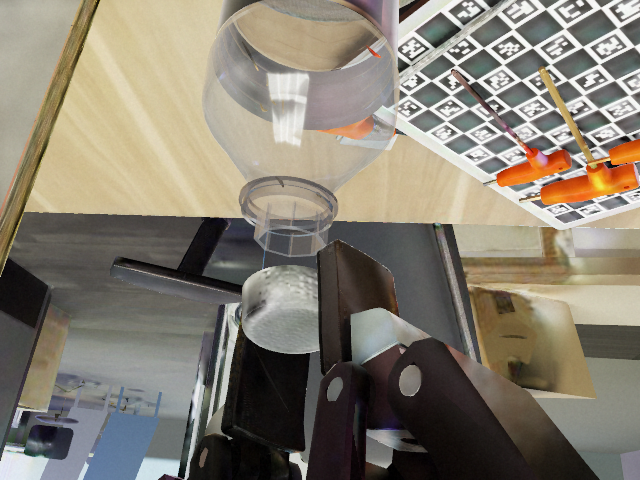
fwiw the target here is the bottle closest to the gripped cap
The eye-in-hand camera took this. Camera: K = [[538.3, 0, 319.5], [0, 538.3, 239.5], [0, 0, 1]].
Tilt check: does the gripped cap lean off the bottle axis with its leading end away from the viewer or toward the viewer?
Away
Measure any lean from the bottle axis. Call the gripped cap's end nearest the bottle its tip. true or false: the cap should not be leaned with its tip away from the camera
true
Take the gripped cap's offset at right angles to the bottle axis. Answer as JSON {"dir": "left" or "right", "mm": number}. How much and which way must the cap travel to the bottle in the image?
{"dir": "left", "mm": 2}
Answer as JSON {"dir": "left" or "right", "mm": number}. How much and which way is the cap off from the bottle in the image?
{"dir": "right", "mm": 2}
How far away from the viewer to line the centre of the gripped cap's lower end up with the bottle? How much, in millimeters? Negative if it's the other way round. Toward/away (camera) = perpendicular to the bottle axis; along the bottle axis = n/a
6
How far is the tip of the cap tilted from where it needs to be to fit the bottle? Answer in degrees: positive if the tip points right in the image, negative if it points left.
-4.1°
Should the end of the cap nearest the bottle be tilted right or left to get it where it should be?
right
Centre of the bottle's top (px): [290, 242]
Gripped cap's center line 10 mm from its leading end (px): [291, 326]
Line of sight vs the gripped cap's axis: 55.7°
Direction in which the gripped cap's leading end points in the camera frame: [-0.01, -0.77, 0.64]
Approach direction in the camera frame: [0.08, -0.90, 0.43]
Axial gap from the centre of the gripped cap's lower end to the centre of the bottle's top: 18 mm
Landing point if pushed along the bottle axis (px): [298, 234]
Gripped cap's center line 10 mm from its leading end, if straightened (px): [287, 330]
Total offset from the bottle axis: 6 mm
